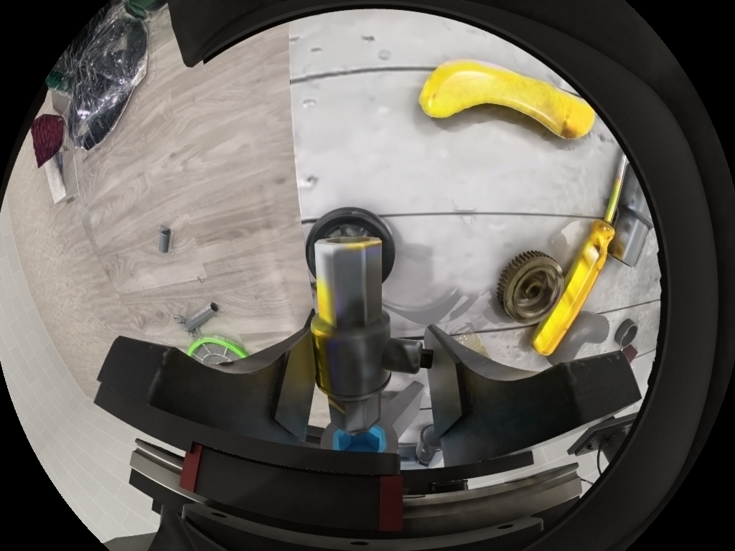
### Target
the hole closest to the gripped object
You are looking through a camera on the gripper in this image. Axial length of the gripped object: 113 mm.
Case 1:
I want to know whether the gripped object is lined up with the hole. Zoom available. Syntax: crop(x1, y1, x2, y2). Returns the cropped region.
crop(170, 280, 440, 550)
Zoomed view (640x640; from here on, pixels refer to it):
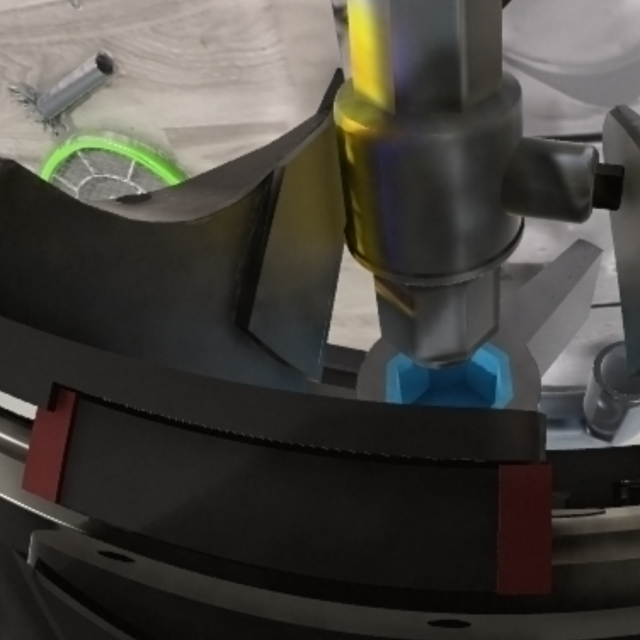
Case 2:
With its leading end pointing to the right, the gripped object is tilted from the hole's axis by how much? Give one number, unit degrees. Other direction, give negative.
1
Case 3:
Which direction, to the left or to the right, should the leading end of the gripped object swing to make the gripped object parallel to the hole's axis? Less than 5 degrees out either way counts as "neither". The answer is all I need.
neither
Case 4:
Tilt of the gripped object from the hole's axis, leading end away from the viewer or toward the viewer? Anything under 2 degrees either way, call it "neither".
Toward
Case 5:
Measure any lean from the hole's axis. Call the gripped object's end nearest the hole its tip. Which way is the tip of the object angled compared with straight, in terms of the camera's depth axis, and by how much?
Toward the camera, 9°
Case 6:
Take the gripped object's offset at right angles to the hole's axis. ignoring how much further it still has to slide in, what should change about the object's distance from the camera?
make it farther
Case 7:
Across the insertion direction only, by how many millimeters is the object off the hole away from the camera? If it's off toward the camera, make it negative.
-2.8 mm
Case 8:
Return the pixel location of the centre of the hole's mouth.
x=448, y=381
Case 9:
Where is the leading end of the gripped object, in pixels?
x=441, y=339
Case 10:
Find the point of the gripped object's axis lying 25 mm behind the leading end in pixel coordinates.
x=437, y=271
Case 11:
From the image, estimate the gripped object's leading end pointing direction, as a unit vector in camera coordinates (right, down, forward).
[0.01, 0.97, 0.23]
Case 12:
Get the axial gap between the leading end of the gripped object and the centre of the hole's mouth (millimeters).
27.1 mm
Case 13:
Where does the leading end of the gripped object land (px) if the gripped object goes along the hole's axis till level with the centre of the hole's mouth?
x=443, y=388
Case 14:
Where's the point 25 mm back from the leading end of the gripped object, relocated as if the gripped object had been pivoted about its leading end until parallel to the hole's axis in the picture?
x=438, y=281
